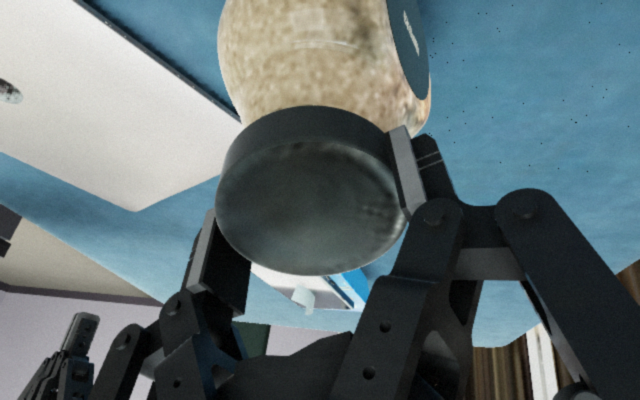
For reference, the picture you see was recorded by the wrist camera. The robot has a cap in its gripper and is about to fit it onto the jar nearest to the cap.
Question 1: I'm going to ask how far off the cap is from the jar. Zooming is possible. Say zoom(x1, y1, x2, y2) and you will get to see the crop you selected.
zoom(190, 40, 440, 290)
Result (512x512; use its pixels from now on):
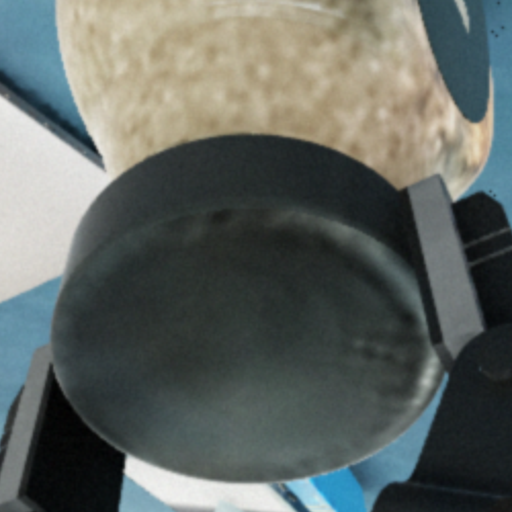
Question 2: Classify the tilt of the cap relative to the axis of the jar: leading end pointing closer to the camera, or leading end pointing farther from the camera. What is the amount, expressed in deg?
Farther, 18 degrees
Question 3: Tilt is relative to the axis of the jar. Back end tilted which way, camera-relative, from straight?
Toward the camera.
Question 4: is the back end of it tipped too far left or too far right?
right
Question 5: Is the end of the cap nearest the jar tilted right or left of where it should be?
left
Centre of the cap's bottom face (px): (251, 293)
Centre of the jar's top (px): (261, 231)
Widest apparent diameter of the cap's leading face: 367 px
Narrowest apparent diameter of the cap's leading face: 278 px
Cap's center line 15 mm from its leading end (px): (251, 352)
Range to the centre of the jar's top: 15.7 cm
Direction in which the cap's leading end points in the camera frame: [-0.01, -0.69, 0.72]
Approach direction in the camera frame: [0.13, -0.87, 0.48]
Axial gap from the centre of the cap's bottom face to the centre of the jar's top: 13.5 mm
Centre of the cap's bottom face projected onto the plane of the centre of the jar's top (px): (260, 232)
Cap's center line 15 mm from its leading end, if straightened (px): (239, 367)
